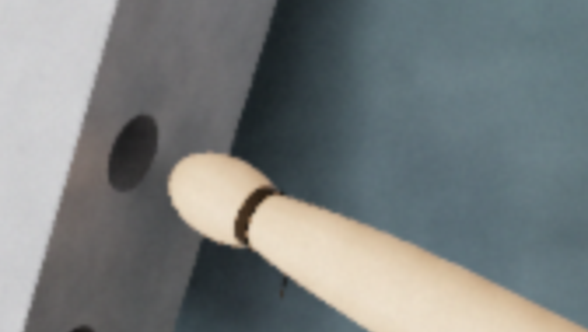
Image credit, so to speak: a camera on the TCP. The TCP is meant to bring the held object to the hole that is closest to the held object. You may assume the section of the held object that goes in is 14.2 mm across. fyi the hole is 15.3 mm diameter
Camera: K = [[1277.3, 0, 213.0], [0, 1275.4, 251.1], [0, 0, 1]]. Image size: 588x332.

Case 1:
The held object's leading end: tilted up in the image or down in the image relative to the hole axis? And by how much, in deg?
4° up

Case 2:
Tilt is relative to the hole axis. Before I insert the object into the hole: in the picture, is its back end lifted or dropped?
Dropped

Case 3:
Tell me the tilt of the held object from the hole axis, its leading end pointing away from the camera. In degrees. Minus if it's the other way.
10

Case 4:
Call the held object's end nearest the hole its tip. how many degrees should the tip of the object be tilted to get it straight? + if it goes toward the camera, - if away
+10°
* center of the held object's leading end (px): (178, 174)
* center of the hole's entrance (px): (133, 153)
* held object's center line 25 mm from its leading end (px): (281, 229)
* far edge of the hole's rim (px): (152, 161)
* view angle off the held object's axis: 52°
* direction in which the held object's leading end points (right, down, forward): [-0.71, -0.41, 0.58]
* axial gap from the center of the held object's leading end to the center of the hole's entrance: 12 mm
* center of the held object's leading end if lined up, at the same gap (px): (185, 175)
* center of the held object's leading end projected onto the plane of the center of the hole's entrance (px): (125, 152)
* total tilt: 11°
